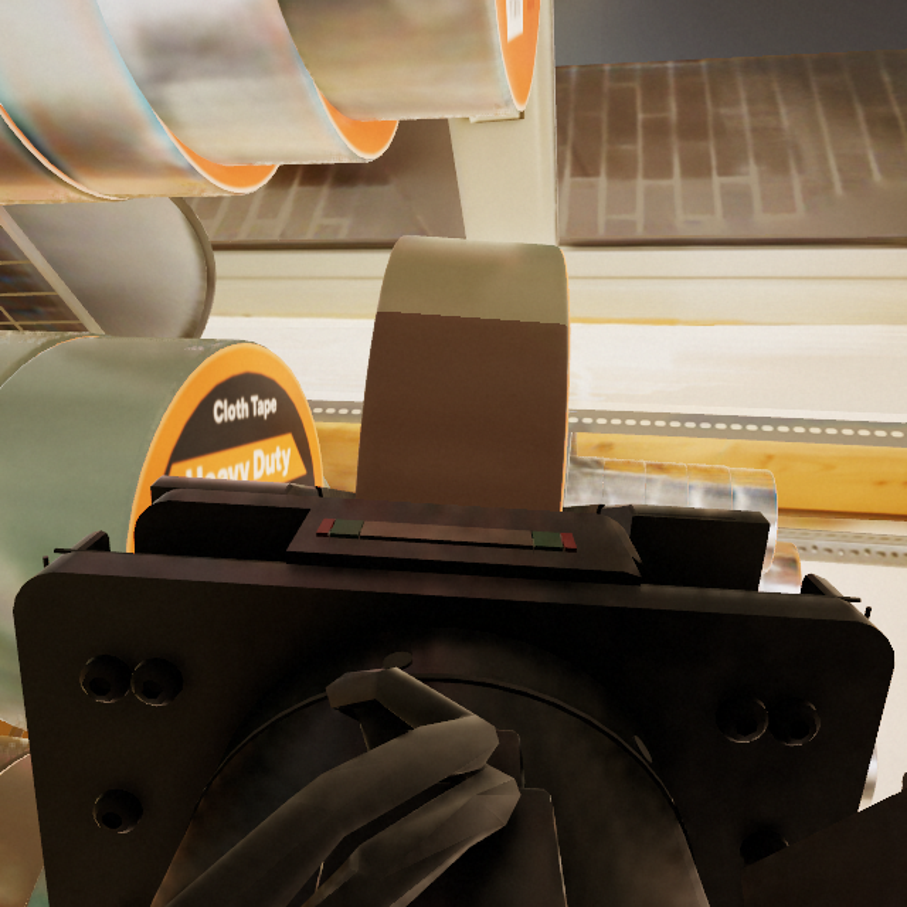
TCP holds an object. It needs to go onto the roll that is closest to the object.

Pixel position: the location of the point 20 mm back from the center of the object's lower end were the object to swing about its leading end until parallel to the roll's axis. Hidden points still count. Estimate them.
(455,466)
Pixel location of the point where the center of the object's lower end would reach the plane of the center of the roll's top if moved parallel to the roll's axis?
(257,454)
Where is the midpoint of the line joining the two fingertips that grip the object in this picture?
(456,529)
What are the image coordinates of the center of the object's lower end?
(390,462)
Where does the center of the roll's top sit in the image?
(250,542)
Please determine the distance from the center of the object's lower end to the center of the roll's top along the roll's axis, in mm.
43.5
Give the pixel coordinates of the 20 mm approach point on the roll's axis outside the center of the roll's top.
(310,547)
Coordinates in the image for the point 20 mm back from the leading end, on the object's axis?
(456,467)
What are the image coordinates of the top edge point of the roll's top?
(268,346)
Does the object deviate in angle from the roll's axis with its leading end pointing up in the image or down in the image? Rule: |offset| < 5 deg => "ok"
ok
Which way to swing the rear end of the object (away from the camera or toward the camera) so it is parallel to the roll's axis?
Toward
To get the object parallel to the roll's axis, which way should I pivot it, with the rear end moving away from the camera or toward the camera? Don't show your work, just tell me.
Toward
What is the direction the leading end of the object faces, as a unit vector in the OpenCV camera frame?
[-1.00, -0.07, 0.03]
